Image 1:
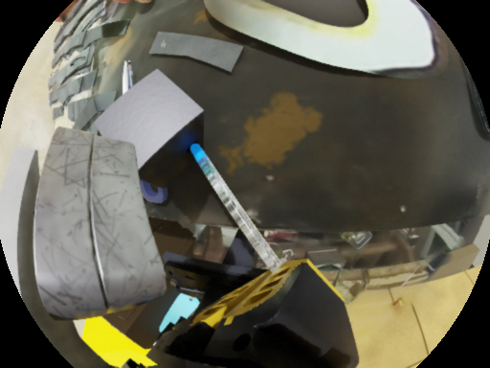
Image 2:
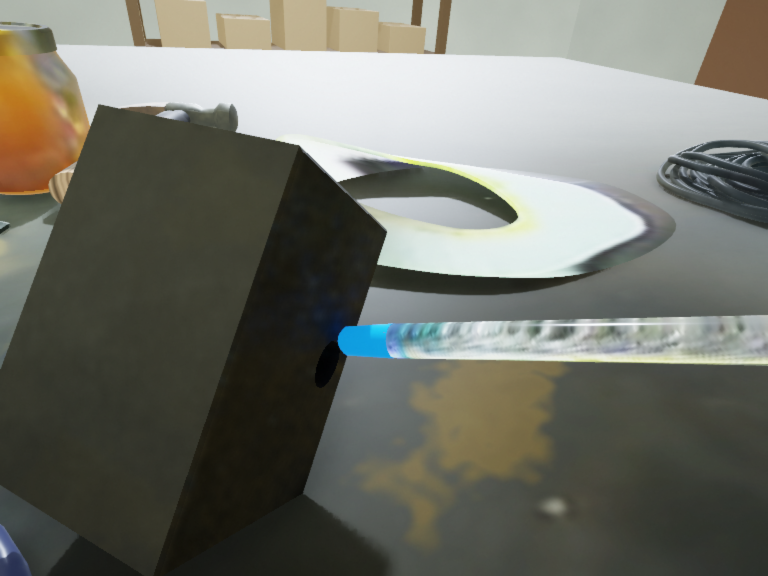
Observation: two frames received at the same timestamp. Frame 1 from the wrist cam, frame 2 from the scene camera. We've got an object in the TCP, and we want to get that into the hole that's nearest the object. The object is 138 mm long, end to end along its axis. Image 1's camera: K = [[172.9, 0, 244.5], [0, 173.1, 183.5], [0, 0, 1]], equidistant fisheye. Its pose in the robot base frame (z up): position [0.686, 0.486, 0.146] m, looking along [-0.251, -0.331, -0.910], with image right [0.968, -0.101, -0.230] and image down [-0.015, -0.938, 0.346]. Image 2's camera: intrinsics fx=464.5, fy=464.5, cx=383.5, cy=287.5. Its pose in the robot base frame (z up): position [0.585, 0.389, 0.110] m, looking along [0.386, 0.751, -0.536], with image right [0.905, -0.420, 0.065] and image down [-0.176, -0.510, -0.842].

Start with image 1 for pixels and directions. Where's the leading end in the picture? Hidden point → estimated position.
[193, 145]
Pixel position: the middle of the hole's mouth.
[192, 146]
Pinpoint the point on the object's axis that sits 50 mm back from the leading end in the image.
[230, 201]
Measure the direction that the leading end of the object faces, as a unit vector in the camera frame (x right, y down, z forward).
[-0.57, -0.78, 0.25]
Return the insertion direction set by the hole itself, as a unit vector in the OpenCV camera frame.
[-0.71, -0.70, -0.09]
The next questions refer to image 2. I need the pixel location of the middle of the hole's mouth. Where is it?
[327, 364]
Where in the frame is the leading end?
[343, 340]
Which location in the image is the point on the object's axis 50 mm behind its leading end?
[544, 340]
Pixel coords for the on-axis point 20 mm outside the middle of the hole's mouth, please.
[398, 390]
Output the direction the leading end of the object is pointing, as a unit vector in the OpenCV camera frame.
[-0.87, 0.06, 0.50]
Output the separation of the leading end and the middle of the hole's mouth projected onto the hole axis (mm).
2.2 mm
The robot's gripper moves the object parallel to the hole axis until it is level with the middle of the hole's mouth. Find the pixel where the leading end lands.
[335, 338]
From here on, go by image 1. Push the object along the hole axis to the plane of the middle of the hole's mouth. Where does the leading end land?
[191, 143]
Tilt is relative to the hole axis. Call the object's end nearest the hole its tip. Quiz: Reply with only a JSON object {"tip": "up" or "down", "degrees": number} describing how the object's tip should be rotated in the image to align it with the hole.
{"tip": "down", "degrees": 10}
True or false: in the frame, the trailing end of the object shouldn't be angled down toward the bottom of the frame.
True
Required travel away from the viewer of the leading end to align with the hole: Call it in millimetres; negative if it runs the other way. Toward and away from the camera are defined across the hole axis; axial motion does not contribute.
7.0
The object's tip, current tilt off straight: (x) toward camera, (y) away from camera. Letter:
y
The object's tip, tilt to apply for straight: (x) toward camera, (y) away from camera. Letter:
x
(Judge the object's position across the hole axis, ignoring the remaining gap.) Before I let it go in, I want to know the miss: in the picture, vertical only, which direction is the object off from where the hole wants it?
Up
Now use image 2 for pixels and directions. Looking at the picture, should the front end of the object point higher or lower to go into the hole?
higher
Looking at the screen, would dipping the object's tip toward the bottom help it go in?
No
